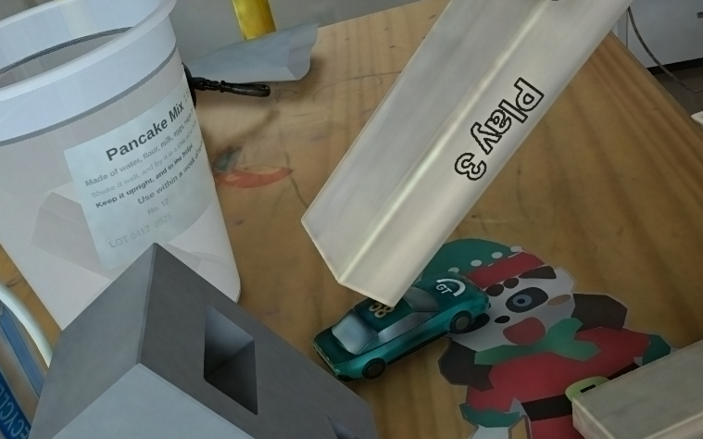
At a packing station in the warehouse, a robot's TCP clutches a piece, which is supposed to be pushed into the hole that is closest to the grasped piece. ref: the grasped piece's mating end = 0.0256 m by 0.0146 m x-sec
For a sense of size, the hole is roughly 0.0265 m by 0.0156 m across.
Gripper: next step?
Tilt the piece's tail end 14 degrees down in the image, pivoting on its leading end. Twist it 8 degrees clockwise, as seen from its tail end. Then guide it straight in.
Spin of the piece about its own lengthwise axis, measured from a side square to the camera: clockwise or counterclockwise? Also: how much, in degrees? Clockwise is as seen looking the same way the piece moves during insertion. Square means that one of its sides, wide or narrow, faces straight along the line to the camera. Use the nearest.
counterclockwise, 34 degrees
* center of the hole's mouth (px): [230, 357]
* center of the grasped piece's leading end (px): [344, 263]
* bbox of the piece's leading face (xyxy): [298, 220, 394, 310]
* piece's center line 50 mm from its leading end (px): [502, 46]
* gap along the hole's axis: 33.8 mm
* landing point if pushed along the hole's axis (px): [230, 356]
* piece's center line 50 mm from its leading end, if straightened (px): [553, 91]
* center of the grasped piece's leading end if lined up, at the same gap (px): [344, 263]
